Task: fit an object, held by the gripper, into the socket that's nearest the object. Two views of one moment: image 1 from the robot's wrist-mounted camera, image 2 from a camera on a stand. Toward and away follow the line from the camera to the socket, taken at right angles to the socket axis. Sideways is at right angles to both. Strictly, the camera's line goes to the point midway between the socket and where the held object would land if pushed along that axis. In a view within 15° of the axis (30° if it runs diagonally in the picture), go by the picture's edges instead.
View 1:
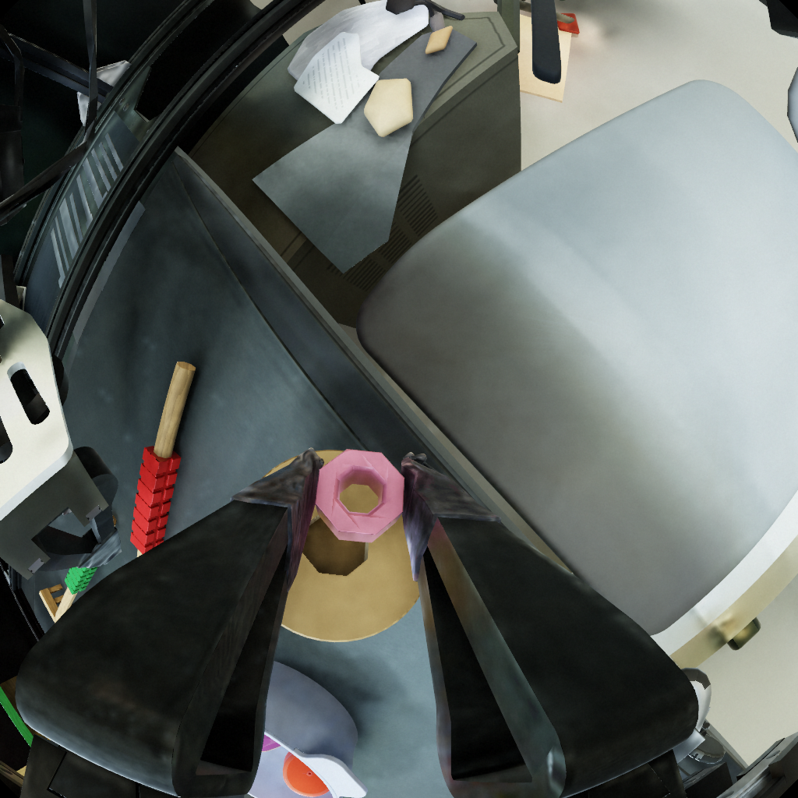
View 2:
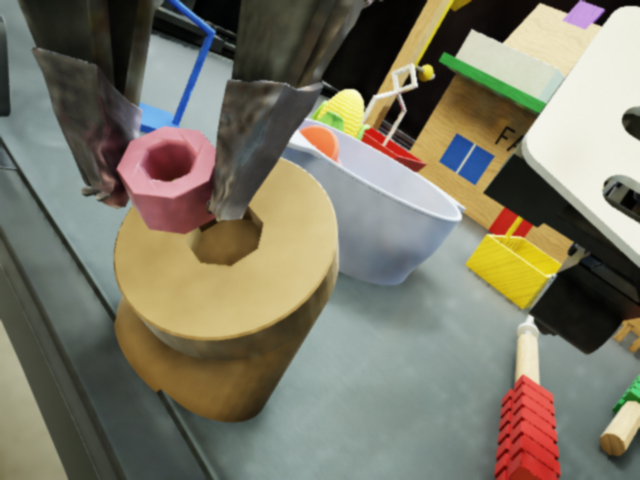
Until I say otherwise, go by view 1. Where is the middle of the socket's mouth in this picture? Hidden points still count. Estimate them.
(335, 542)
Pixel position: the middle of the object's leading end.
(358, 503)
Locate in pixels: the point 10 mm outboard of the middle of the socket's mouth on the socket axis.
(338, 537)
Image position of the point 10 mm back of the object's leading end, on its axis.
(360, 493)
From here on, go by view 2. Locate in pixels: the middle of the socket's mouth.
(225, 232)
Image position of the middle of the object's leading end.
(180, 198)
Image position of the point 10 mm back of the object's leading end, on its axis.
(171, 169)
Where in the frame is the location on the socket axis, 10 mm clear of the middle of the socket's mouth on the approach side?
(216, 212)
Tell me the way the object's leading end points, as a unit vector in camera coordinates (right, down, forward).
[-0.03, 0.55, 0.83]
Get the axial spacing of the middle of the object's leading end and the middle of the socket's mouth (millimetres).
24.5
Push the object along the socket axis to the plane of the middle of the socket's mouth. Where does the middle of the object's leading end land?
(207, 252)
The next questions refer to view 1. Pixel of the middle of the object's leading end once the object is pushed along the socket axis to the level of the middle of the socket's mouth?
(348, 522)
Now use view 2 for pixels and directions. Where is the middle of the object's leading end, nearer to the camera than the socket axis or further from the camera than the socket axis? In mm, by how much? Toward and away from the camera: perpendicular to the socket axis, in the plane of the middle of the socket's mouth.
3.8 mm nearer
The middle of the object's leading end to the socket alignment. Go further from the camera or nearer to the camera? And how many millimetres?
3.8 mm further
